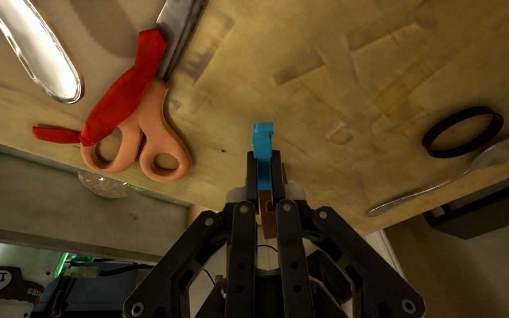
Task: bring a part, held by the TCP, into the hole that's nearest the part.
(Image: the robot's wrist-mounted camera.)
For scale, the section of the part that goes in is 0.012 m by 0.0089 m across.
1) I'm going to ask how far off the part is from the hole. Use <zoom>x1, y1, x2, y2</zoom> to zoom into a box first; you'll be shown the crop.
<zoom>220, 130, 320, 230</zoom>
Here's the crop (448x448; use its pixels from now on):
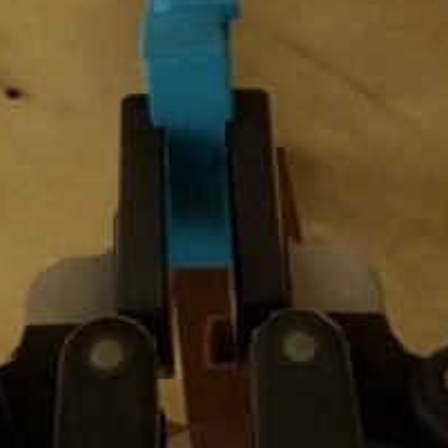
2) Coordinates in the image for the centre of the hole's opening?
[241, 338]
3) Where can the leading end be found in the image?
[203, 247]
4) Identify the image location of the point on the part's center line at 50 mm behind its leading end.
[186, 33]
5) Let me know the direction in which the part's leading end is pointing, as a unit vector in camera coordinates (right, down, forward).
[0.08, 0.67, 0.74]
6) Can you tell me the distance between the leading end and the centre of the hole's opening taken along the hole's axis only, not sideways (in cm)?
2.8 cm
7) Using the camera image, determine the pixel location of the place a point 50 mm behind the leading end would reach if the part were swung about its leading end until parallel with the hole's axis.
[177, 40]
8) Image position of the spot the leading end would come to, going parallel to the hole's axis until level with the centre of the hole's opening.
[213, 328]
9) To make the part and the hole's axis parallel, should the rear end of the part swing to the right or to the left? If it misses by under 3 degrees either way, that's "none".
none
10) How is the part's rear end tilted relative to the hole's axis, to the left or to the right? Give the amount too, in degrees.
right, 2 degrees
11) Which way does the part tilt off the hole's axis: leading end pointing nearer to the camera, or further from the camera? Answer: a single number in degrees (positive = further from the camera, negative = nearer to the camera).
-1
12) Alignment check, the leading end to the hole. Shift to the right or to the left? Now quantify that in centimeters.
right, 0.5 cm
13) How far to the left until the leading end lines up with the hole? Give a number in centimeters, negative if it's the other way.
-0.5
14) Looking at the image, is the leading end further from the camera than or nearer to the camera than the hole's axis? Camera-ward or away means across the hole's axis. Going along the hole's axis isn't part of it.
further
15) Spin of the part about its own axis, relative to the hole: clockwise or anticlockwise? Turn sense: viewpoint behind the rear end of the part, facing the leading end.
clockwise
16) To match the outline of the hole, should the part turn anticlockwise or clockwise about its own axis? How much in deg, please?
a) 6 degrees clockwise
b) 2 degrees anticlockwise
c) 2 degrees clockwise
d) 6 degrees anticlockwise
d
